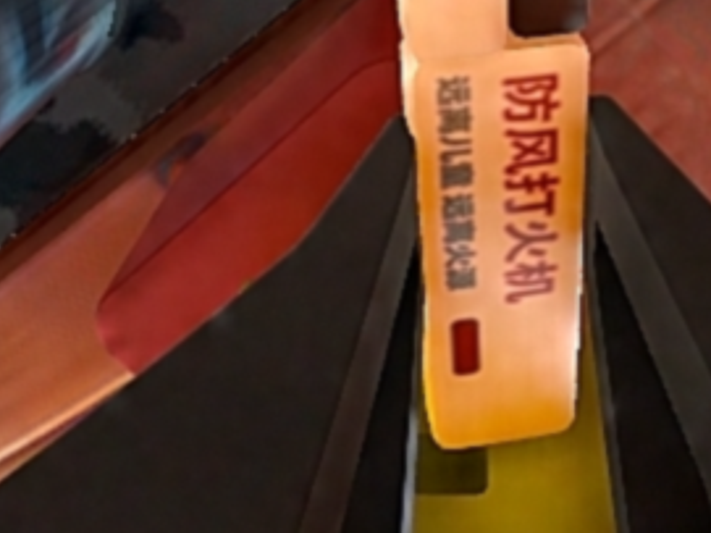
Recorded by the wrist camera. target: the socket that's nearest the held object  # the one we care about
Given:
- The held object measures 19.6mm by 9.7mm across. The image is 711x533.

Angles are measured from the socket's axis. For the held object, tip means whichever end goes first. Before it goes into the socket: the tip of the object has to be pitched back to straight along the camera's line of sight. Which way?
Toward the lens
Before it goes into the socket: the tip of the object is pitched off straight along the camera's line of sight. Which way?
Away from the lens
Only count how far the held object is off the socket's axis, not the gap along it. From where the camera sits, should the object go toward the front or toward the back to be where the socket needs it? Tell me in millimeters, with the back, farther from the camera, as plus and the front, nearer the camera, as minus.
-7.2 mm
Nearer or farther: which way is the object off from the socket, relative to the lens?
Farther
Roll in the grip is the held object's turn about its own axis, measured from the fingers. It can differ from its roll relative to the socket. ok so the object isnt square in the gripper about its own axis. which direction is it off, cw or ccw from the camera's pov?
ccw
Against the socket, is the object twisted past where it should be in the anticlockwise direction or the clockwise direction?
anticlockwise
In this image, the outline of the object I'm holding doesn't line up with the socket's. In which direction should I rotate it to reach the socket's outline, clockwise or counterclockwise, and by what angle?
Clockwise, 10.9°.
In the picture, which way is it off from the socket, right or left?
right
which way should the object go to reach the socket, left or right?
left
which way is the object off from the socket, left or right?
right
